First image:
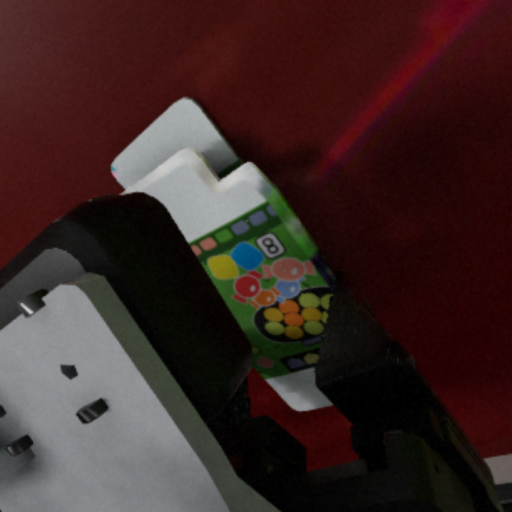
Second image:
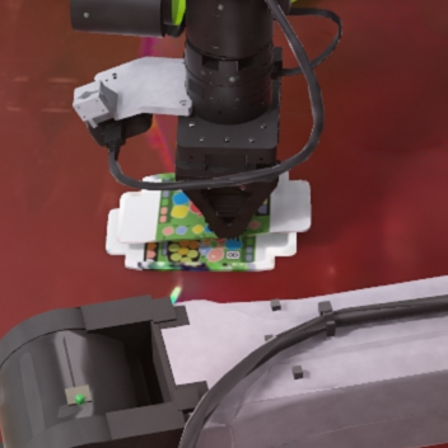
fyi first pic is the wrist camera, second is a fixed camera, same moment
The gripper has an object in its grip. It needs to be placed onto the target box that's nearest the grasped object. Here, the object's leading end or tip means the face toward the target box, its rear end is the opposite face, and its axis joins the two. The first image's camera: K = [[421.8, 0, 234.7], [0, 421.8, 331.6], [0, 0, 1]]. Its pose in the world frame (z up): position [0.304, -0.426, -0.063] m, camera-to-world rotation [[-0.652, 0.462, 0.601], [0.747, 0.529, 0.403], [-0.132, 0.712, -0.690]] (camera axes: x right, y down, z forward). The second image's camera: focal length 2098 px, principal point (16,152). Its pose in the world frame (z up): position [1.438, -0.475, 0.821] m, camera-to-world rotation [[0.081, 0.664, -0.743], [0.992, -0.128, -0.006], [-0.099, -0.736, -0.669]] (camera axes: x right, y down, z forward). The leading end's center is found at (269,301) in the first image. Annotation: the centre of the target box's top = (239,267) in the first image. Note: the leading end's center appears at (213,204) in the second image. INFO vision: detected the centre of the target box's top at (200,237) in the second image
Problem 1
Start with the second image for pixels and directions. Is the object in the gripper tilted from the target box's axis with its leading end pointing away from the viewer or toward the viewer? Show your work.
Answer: If it were straight, the object would be seen about 46° from end-on
It's seen about 41° from end-on
Its rear end leans 46 - 41 = 5° toward the viewer, so its leading end points away from the viewer
Answer: Away
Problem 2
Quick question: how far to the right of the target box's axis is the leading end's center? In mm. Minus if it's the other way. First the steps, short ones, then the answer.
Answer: Leading end at (213,204), target box at (200,237)
Gap along the axis ≈ 20.8 mm
Pushed straight on, it lands at (214,226)
Its miss has a component of 14.4 px to the right
Scale that way ≈ 1.44 px/mm
Offset = 14.4 / 1.44 = 10.0 mm
Answer: +10.0
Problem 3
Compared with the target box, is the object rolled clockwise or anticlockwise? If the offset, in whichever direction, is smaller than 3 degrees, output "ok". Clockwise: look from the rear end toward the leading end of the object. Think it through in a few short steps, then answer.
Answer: Across its leading end, its midline runs from (118,211) to (310,198)
Matched to the target box, that would run from (118,210) to (310,199)
So it's rolled about 1° anticlockwise
Answer: ok
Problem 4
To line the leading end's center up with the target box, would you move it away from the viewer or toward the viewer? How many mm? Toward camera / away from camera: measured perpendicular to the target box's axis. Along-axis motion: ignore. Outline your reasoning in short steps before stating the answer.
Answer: The second image: leading end at (213,204), target box at (200,237)
The first image: leading end at (269,301), target box at (239,267)
Let g be the gap along the axis, d the offset away from the second image's camera, and s the offset to the right in the second image
s ≈ 10.0 mm
In the second image it looks 22.4 mm out along the axis: 0.71 g + 0.7 d = 22.4
In the first image it looks 10.9 mm out along the axis: 0.61 g - 0.62 d + 0.49 s = 10.9
Solving: g = 20.9 mm, d = 10.8 mm
Answer: 10.8 mm toward
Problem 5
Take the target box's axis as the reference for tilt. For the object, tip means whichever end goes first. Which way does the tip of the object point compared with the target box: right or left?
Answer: Right
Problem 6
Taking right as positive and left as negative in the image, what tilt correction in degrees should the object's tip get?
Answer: -6°
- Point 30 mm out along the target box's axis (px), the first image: (230,313)
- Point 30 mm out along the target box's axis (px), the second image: (199,207)
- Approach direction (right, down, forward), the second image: [0.10, 0.74, 0.67]
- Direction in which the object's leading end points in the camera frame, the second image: [0.20, 0.66, 0.72]
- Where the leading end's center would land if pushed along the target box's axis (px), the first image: (273,269)
